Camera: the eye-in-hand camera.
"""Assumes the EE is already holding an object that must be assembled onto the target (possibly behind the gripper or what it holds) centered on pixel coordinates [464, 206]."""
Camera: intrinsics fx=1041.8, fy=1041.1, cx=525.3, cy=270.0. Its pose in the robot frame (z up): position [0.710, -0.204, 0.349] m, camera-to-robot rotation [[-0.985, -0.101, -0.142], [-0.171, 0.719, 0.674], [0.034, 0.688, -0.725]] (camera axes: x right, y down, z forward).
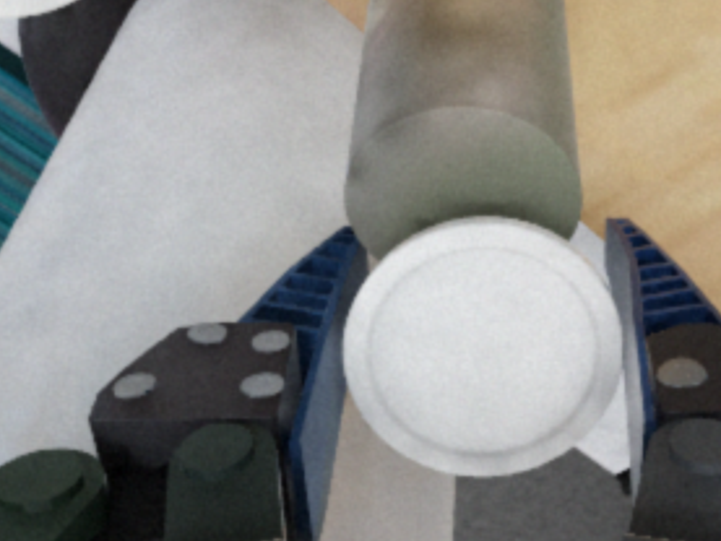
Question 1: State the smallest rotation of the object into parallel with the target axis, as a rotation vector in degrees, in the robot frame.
[-21, -5, 0]

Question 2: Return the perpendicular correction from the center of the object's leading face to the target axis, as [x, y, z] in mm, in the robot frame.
[4.7, -9.6, 0.0]

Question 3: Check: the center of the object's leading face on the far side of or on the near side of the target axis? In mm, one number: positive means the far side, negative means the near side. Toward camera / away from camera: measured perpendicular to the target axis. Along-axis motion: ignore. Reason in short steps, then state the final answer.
Leading end at (484, 343), target at (464, 206)
Gap along the axis ≈ 20.8 mm
Pushed straight on, it lands at (484, 252)
Its miss has a component of 45.9 px to the far side
Scale that way ≈ 4.55 px/mm
Offset = 45.9 / 4.55 = 10.1 mm
Answer: 10.1

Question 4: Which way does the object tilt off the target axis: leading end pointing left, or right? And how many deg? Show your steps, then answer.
Leading end at (484, 343)
10 mm back along its center line: (483, 373)
If it were straight, that would be at (485, 393)
The difference has a component of 2.0 px left
At about 6.83 px/mm, that's 2.0 / 6.83 = 0.3 mm
Its rear end leans asin(0.3 / 10) = 2° that way, so its leading end points right
Answer: Right, 2°

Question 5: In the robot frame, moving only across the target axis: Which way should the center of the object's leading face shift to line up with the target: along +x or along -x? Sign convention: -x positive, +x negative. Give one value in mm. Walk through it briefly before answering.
Move right ≈ -3.3 mm, along [-0.99, -0.14, 0.00]
Move to the far side ≈ -10.1 mm, along [-0.14, 0.99, 0.00]
x: -3.3 × -0.99 + -10.1 × -0.14 = 4.7 mm
Answer: -4.7

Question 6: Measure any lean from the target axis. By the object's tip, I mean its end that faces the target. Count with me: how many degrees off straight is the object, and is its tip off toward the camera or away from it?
22 degrees, away from the camera.

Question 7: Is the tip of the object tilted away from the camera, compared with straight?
Yes

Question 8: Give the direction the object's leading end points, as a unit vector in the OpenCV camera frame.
[-0.02, -0.37, 0.93]

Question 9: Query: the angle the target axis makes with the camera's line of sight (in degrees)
40°
